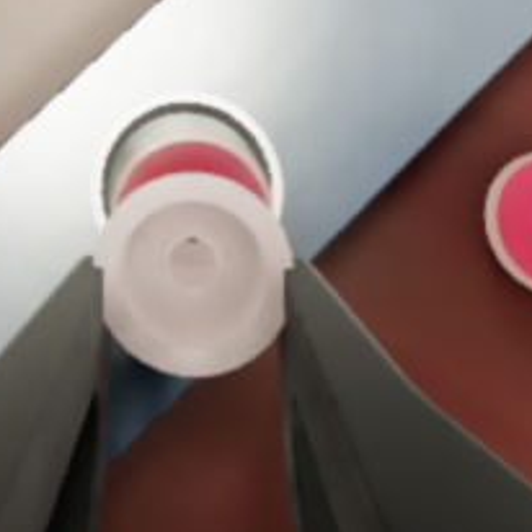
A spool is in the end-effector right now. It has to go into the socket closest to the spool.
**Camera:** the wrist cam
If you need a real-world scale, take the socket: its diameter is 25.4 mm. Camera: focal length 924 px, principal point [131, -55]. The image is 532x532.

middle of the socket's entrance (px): [186, 187]
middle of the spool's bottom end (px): [192, 208]
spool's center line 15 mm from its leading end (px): [192, 241]
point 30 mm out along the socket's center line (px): [188, 180]
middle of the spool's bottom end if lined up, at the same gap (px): [186, 186]
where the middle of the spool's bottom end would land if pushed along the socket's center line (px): [191, 208]

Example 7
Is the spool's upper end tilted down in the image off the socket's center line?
yes

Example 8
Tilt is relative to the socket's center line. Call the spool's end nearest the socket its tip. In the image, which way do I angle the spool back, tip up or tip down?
Tip down

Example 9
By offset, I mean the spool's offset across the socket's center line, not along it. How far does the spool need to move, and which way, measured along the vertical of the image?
3.0 mm toward the top

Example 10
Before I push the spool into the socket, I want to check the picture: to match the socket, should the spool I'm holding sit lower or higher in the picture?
higher
